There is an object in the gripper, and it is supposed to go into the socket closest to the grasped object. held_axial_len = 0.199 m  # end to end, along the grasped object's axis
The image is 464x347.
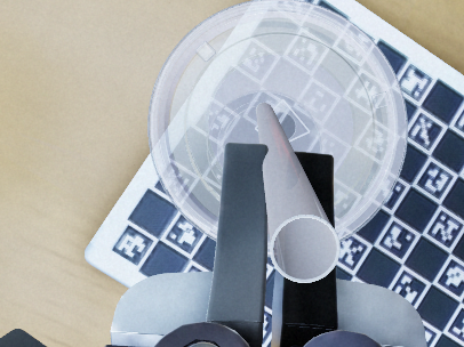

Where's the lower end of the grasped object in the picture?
[264, 110]
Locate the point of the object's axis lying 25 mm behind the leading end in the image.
[265, 115]
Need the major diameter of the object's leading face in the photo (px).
18
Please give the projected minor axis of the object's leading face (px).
17
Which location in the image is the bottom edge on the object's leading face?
[264, 119]
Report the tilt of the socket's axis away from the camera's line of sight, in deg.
6
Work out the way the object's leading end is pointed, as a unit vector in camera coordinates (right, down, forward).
[-0.11, -0.16, 0.98]
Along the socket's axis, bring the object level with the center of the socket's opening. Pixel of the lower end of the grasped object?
[262, 118]
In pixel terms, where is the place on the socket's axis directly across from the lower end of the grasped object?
[288, 116]
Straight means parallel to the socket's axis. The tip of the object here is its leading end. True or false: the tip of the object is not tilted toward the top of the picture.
False
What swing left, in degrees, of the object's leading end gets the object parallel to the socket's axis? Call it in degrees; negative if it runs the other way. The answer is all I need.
+1
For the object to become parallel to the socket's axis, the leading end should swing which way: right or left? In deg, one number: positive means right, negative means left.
-1
